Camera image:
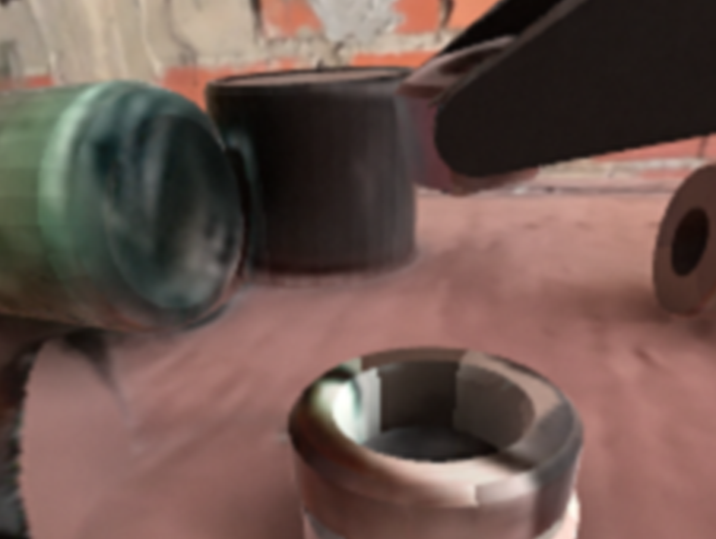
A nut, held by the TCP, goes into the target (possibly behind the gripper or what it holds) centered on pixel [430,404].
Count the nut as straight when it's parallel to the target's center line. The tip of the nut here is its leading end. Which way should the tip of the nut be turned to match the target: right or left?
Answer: Left
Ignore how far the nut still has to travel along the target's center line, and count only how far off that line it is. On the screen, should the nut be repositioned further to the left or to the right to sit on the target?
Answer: It should be repositioned further to the left.
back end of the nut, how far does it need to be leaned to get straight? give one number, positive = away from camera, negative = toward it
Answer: +8.6°
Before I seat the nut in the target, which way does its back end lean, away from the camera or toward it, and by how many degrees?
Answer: Toward the camera, by 8.6 degrees.
